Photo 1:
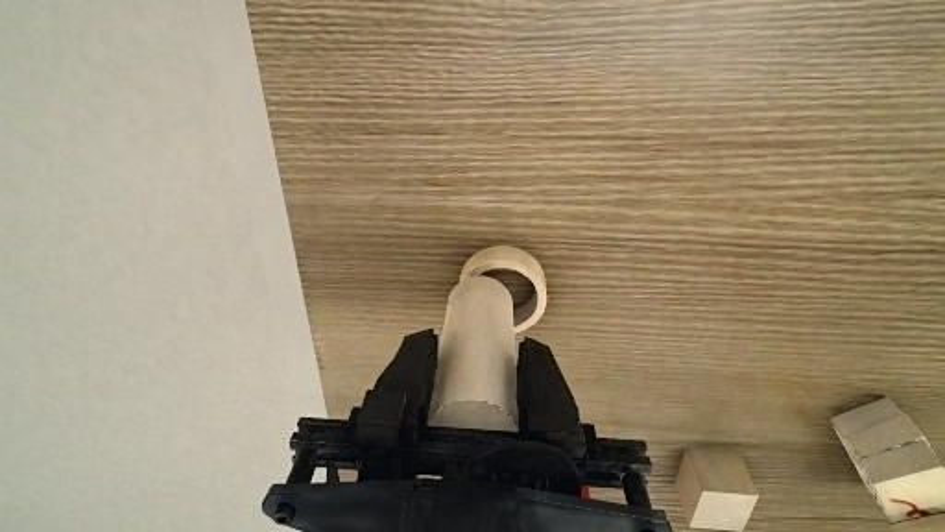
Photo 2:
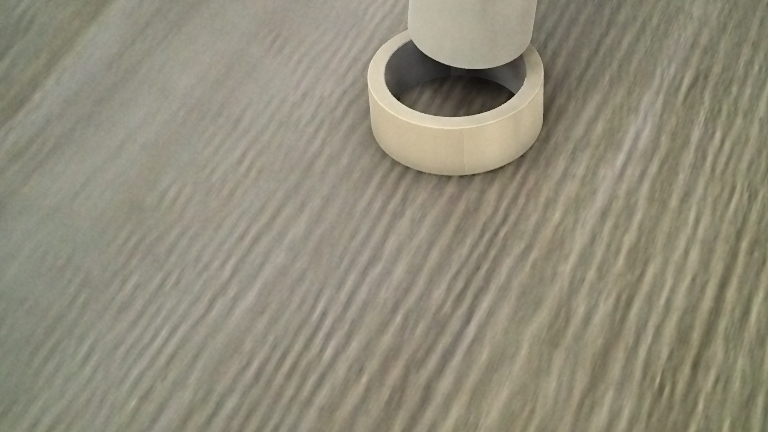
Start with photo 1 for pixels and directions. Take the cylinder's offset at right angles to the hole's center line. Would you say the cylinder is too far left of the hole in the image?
Yes
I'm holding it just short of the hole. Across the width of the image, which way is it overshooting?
To the left.
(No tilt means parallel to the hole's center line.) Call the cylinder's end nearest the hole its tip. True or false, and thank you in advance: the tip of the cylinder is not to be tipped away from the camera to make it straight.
True
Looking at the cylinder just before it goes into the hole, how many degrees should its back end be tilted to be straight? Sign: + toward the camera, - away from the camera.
-7°
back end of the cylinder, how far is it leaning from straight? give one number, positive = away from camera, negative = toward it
-7°
